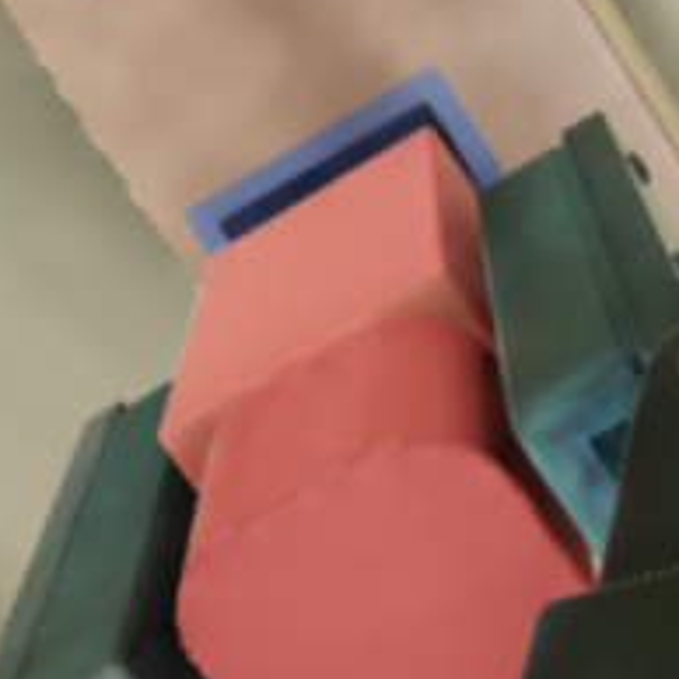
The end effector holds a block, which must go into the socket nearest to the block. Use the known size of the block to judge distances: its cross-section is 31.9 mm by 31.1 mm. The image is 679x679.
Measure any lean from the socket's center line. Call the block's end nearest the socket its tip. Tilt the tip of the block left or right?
Right
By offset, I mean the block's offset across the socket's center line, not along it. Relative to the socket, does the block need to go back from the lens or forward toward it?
Back from the lens, 1.9 mm.
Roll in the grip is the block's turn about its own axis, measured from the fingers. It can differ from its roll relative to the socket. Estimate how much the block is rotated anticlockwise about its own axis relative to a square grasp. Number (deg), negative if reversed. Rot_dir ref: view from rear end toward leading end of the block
-1
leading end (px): (389, 297)
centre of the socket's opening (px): (389, 267)
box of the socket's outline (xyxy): [216, 99, 564, 426]
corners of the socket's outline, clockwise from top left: (216, 222), (426, 99), (564, 313), (354, 426)
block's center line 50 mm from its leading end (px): (394, 566)
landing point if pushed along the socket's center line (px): (400, 256)
